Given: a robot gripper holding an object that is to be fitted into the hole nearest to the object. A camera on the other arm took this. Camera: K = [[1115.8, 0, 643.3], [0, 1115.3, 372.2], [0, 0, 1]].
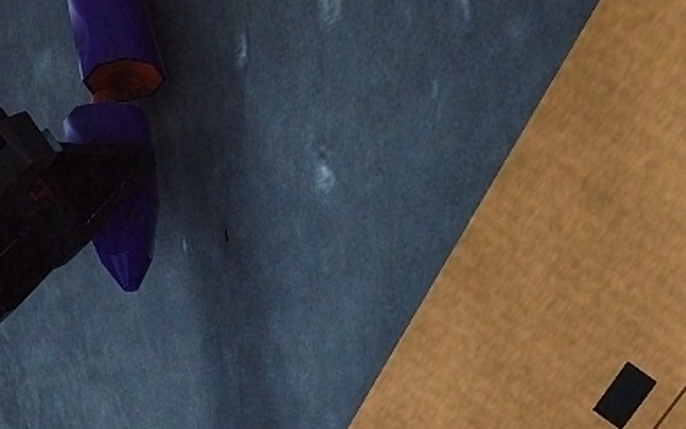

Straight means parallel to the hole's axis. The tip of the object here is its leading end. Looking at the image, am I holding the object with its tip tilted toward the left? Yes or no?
No
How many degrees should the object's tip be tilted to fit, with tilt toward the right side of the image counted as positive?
-4.8°
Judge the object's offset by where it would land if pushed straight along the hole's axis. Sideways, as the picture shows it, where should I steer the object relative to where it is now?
Further right
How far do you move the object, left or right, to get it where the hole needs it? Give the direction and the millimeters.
10.3 mm right
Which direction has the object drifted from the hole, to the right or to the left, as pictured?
It has drifted to the left.
